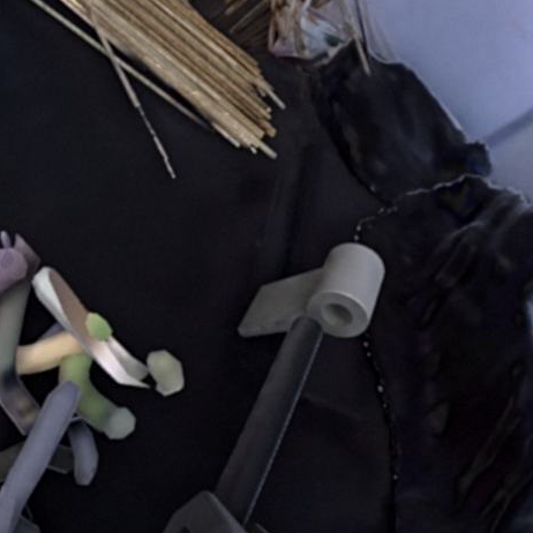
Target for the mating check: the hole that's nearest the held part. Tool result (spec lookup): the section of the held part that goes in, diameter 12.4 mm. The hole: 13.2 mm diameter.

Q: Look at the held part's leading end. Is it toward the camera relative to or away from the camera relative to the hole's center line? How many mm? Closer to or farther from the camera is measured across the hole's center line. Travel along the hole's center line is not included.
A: 0.0 mm

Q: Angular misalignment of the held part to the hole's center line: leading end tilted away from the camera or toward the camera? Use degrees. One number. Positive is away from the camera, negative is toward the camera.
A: 0

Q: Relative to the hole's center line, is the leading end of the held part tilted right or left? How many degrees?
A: 0 degrees
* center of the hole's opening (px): (337,315)
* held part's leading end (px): (307,327)
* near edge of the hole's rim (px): (341,304)
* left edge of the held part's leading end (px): (292,321)
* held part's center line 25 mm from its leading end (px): (286,376)
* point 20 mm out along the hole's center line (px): (322,352)
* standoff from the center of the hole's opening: 11.5 mm
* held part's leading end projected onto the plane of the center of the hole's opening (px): (316,307)
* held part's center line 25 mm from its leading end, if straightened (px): (286,376)
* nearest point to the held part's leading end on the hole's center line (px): (329,335)
